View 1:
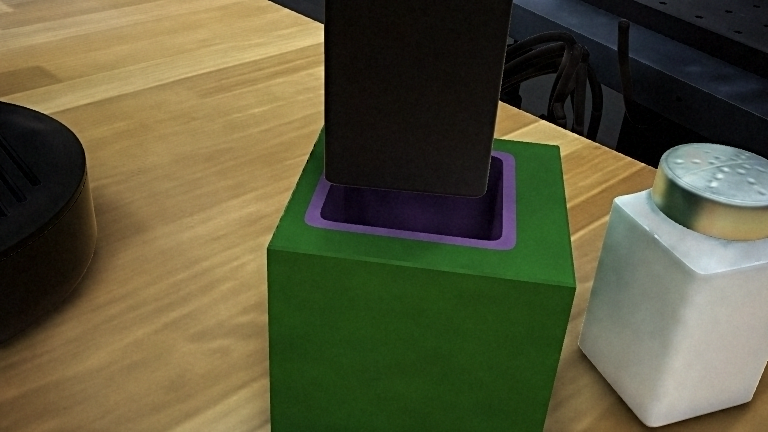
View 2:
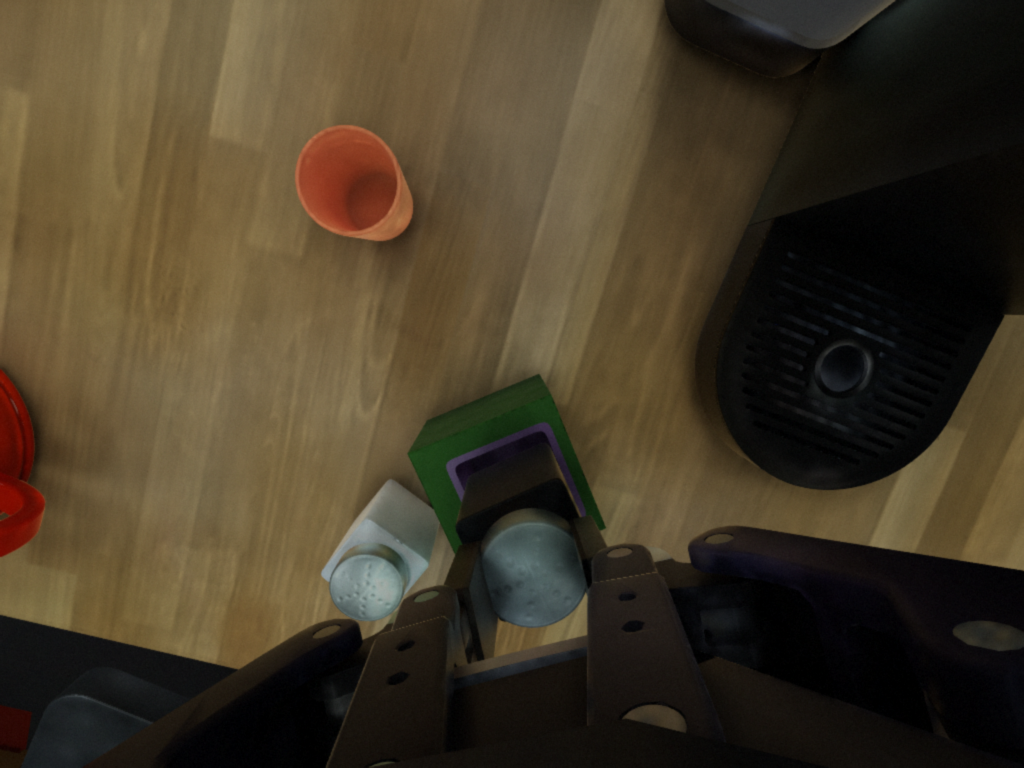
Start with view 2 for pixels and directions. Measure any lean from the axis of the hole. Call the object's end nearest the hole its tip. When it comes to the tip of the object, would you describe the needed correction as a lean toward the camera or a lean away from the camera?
Toward

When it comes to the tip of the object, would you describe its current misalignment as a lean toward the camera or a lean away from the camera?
Away

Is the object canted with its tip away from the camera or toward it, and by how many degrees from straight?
Tip away from the camera, 3.7°

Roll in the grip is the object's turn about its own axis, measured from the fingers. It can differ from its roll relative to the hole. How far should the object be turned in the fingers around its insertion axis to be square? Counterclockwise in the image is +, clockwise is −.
-11.0°

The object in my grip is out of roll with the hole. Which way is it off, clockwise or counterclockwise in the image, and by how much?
Counterclockwise, by 1.7°.

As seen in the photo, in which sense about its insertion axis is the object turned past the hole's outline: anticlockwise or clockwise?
anticlockwise

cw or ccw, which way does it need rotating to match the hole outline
cw

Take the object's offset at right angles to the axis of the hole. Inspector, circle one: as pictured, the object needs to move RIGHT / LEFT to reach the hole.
Left
